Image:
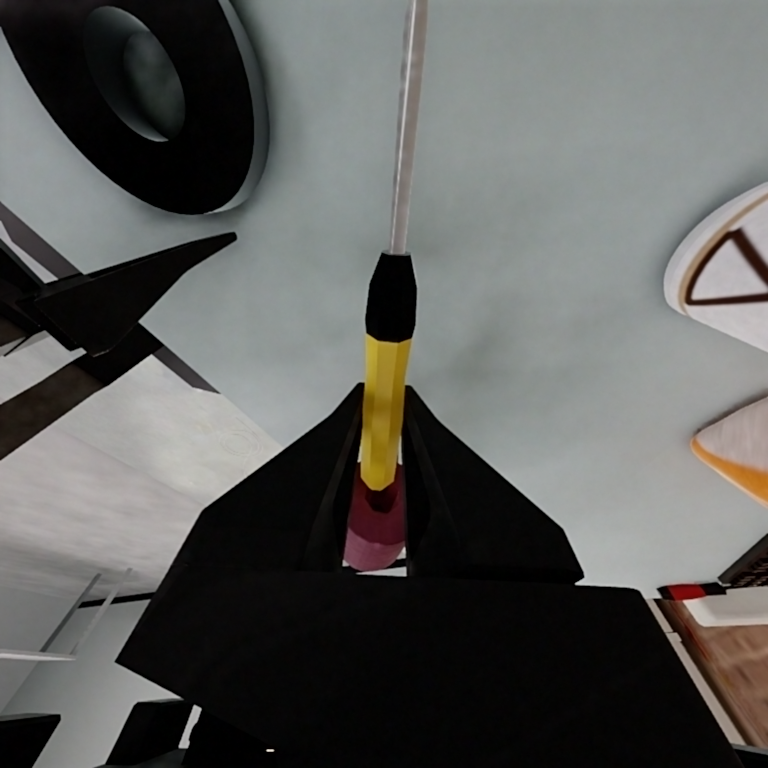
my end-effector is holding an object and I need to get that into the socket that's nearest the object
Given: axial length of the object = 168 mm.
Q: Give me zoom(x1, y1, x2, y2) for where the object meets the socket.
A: zoom(350, 370, 520, 540)
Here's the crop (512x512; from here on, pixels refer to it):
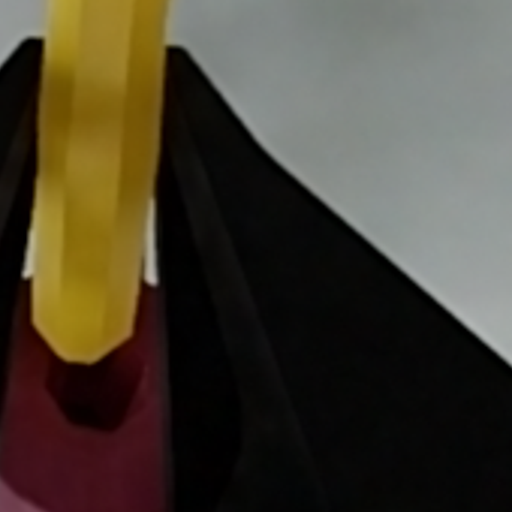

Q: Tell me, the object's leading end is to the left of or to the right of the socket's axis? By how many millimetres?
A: left, 5.5 mm

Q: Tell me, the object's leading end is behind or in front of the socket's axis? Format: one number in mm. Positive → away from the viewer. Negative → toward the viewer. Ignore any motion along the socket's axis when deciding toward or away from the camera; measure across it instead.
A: 5.7

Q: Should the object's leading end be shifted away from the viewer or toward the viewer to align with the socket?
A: toward

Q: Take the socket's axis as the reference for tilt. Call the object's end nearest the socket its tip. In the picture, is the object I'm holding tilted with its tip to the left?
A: No

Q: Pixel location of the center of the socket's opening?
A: (97, 376)

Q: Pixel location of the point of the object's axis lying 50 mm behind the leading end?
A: (96, 158)

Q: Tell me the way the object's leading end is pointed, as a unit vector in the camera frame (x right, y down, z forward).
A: [-0.06, 0.78, 0.62]

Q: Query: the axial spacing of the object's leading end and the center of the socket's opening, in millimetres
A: 1.8 mm

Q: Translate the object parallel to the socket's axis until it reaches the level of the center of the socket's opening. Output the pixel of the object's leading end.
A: (80, 339)
